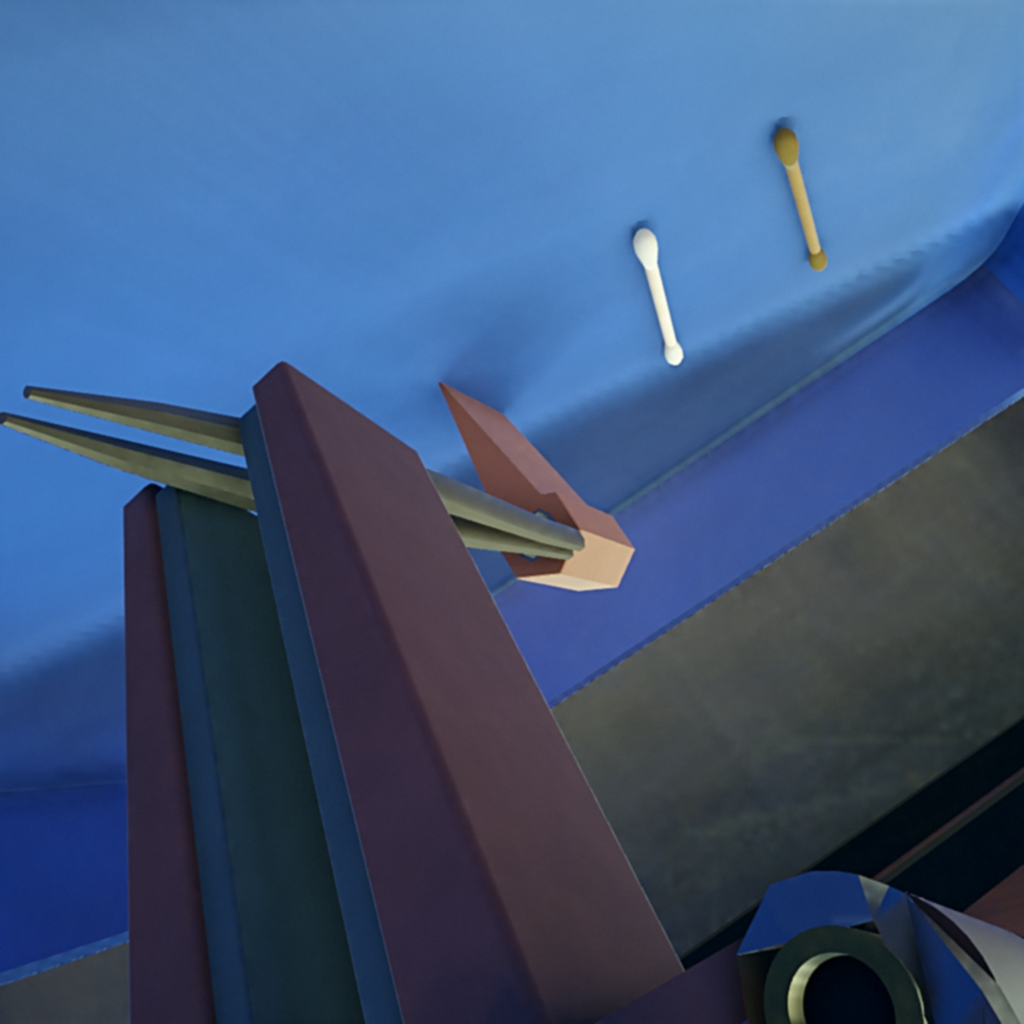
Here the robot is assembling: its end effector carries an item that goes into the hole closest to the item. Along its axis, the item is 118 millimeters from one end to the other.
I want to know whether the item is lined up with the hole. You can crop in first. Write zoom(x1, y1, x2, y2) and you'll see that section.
zoom(450, 430, 660, 640)
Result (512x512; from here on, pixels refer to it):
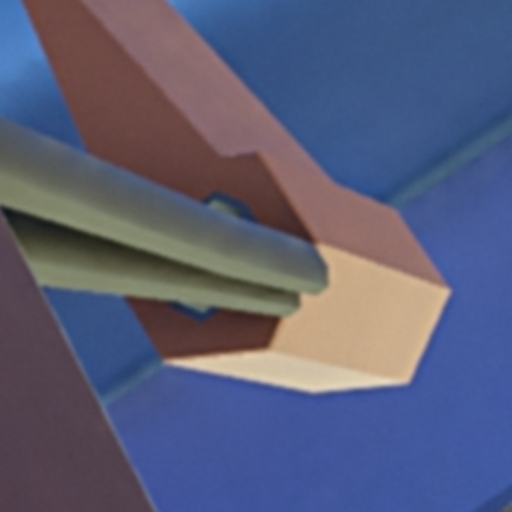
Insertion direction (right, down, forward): [0.42, 0.15, 0.90]
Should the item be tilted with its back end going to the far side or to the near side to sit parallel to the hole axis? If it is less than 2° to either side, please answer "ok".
ok
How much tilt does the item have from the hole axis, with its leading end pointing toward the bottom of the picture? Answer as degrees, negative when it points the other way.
-1.4
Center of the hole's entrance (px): (209, 256)
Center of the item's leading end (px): (293, 277)
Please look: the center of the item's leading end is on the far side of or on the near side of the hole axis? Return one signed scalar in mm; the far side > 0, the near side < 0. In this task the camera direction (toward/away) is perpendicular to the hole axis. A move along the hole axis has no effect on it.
-8.2
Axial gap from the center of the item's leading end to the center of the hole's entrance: 1.6 mm
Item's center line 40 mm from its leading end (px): (62, 220)
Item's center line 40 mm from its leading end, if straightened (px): (60, 204)
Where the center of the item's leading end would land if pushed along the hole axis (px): (300, 279)
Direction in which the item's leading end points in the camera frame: [0.42, 0.12, 0.90]
